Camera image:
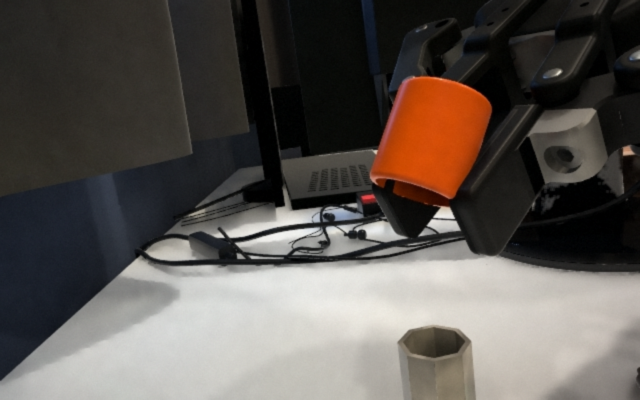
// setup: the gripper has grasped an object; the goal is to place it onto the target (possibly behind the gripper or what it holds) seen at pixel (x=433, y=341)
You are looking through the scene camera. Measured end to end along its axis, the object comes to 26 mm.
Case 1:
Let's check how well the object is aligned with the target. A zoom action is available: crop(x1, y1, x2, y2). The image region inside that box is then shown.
crop(190, 0, 580, 390)
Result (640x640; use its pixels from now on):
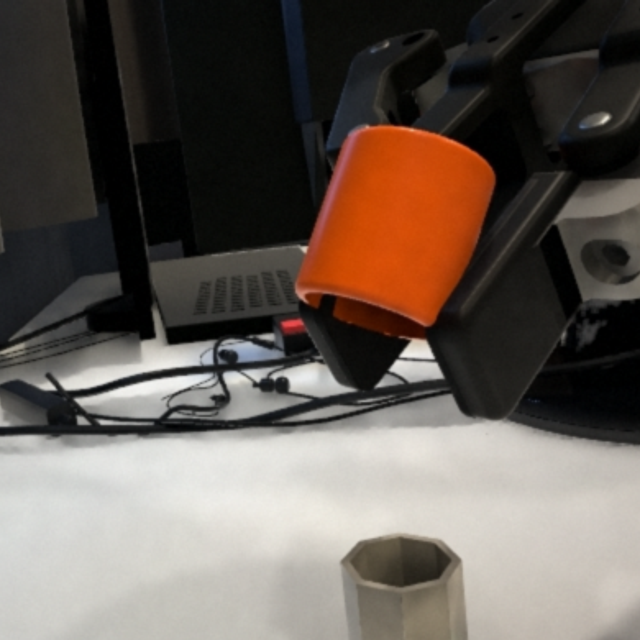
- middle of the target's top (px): (399, 560)
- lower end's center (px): (367, 316)
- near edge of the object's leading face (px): (379, 303)
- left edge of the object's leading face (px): (293, 294)
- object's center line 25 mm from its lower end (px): (416, 168)
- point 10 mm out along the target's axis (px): (394, 503)
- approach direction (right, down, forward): [0.13, 0.97, 0.21]
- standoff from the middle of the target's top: 40.7 mm
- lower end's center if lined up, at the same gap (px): (376, 318)
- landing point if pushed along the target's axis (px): (390, 554)
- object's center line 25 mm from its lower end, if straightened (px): (351, 152)
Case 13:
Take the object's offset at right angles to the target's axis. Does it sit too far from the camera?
Yes.
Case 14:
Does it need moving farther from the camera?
No.
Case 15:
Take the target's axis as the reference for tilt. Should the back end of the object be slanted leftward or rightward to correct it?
It should be slanted leftward.
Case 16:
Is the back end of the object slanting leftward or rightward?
It slants rightward.
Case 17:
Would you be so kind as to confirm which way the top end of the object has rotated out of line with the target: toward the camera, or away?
Away
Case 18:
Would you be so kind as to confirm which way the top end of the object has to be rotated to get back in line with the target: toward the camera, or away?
Toward
